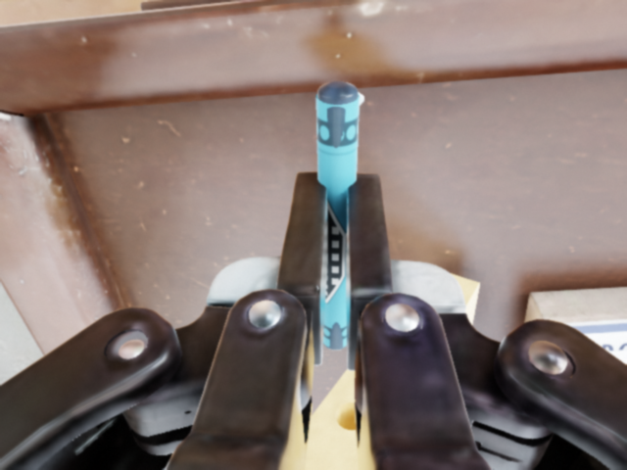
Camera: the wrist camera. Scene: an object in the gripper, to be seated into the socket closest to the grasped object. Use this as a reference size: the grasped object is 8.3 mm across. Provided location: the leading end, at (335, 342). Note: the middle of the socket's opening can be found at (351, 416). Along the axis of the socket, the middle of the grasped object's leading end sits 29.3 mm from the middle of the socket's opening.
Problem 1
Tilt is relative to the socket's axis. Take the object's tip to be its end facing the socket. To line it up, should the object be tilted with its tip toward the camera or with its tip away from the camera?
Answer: Tilt it 6.1° with its tip toward the camera.
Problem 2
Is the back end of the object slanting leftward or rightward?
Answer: It slants rightward.
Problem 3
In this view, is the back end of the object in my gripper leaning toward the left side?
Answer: No
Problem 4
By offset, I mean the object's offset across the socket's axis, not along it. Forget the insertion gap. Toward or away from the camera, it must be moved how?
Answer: Toward the camera
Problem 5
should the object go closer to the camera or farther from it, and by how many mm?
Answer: closer to the camera, 3.3 mm
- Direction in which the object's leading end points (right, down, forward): [0.02, 0.78, 0.63]
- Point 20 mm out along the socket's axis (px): (351, 373)
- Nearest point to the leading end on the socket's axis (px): (351, 351)
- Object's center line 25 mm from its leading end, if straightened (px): (333, 274)
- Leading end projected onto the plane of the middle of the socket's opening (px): (337, 407)
